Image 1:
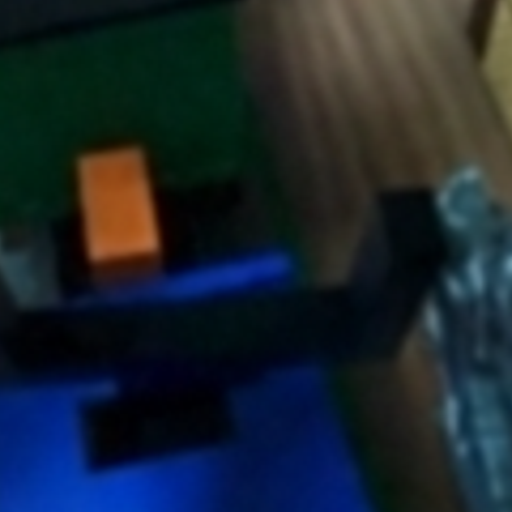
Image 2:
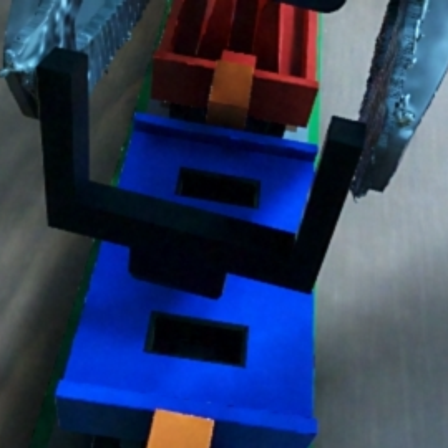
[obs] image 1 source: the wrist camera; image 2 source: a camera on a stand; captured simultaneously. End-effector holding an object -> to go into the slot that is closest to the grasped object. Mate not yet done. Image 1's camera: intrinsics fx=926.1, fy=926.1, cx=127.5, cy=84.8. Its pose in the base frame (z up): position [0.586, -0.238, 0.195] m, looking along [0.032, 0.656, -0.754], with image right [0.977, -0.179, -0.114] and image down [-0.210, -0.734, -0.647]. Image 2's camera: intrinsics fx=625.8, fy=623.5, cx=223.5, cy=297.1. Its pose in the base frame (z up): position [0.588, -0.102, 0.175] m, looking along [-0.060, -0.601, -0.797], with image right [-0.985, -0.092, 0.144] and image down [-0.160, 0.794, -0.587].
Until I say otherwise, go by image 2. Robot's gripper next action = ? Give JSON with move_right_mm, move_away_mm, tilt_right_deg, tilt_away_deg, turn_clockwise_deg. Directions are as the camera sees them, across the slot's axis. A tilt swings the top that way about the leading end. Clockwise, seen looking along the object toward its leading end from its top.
{"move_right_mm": 6.4, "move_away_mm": -1.1, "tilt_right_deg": 1, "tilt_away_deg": -7, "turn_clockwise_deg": -8}
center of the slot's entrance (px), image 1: [155, 420]
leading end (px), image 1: [188, 366]
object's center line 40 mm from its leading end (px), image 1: [177, 252]
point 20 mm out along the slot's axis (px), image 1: [142, 368]
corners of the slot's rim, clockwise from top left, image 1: [83, 406], [215, 376], [230, 436], [92, 467]
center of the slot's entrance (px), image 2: [197, 338]
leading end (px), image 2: [178, 279]
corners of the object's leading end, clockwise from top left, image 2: [140, 257], [226, 279], [218, 303], [129, 279]
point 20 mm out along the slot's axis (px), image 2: [208, 288]
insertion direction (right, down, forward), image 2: [-0.14, 0.59, 0.80]
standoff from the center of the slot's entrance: 19.7 mm
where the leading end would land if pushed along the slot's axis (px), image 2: [171, 330]
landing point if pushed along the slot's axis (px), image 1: [196, 419]

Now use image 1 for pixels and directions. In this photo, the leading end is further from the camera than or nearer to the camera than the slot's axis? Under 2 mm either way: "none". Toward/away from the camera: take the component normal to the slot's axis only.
none
